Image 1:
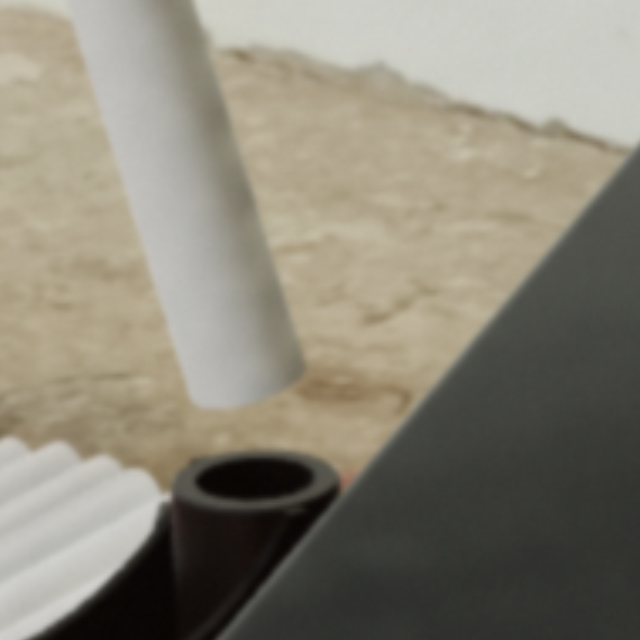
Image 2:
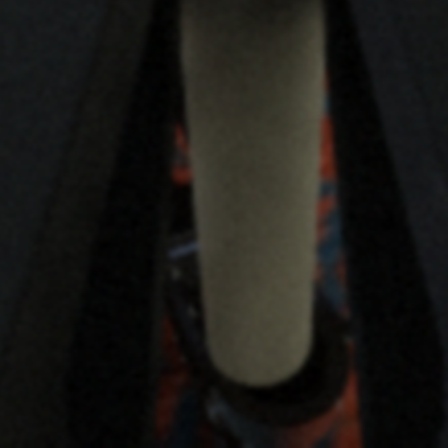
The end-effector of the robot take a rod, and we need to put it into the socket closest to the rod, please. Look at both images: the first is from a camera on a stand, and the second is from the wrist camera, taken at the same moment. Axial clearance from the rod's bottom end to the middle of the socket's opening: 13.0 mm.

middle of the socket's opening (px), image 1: [255, 480]
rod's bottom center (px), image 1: [248, 381]
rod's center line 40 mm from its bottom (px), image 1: [146, 54]
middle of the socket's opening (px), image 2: [282, 362]
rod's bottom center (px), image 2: [258, 341]
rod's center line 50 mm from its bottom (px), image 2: [255, 146]
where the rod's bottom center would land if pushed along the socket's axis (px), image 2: [259, 359]
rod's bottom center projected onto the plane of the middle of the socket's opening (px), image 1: [255, 490]
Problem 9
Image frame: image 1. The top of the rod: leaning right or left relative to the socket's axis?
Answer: left
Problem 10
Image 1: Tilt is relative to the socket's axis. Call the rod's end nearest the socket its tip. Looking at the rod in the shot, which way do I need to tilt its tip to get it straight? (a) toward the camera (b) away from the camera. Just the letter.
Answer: a
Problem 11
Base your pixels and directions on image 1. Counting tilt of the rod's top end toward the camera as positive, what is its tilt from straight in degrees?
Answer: 1.7°
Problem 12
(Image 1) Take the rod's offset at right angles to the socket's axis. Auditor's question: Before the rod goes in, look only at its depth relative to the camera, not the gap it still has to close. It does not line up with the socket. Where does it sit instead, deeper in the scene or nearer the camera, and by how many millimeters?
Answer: Nearer the camera, 3 mm
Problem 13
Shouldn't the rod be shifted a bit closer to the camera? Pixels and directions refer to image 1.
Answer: No
